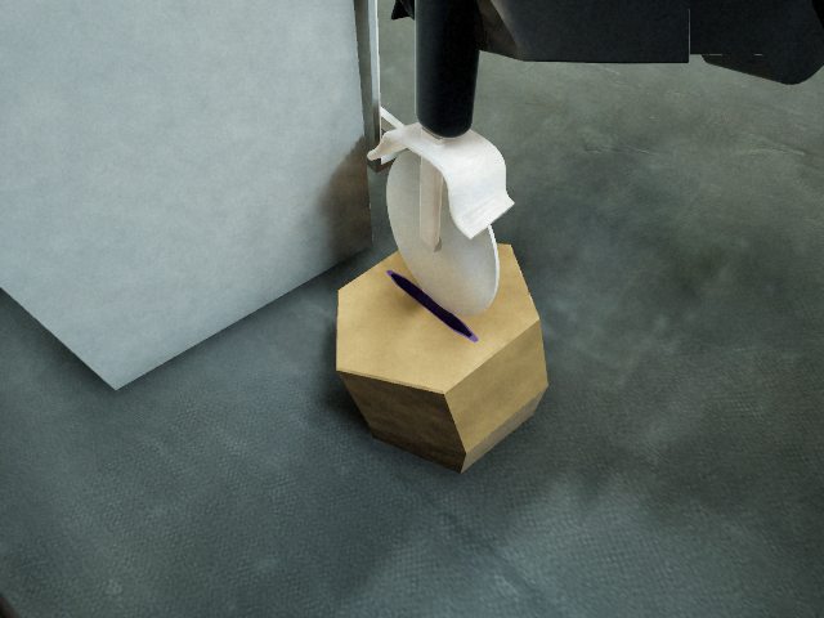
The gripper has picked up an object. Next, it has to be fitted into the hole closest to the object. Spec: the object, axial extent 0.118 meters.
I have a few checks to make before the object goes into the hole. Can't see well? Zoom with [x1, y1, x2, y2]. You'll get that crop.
[140, 0, 630, 490]
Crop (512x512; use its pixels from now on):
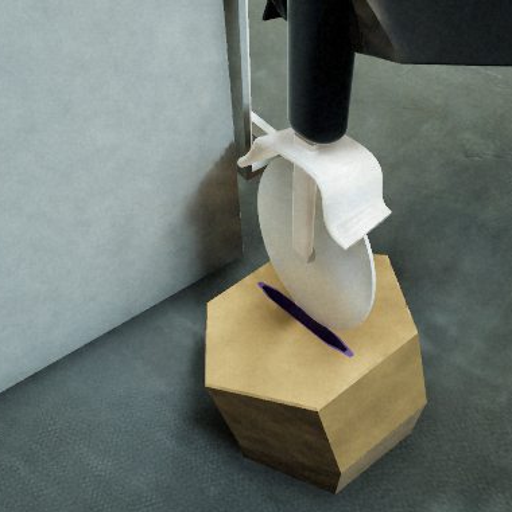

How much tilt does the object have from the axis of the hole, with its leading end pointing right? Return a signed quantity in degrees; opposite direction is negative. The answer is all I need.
-15

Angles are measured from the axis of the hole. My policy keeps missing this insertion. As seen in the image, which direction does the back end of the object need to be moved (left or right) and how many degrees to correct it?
Left, 15 degrees

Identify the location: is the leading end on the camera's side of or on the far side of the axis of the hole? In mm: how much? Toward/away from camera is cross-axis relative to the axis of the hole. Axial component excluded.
1.4 mm to the camera's side

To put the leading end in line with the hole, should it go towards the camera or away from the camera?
Away

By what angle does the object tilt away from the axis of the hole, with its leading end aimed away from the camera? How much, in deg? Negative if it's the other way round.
4

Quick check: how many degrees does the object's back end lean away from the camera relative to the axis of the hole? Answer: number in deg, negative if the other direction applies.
-4

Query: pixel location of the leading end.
(307, 312)

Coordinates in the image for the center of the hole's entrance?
(300, 315)

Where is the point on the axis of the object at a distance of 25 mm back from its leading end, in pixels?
(310, 233)

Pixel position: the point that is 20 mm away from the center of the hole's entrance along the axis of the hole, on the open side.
(280, 257)

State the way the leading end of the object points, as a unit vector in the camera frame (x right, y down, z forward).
[0.00, 0.70, 0.72]

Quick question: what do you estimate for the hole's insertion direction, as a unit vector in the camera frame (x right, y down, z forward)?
[0.26, 0.68, 0.68]

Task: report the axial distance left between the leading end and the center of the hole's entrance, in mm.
1.7

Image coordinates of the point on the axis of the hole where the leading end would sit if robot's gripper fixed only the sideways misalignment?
(299, 311)

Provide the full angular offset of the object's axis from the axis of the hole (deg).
15
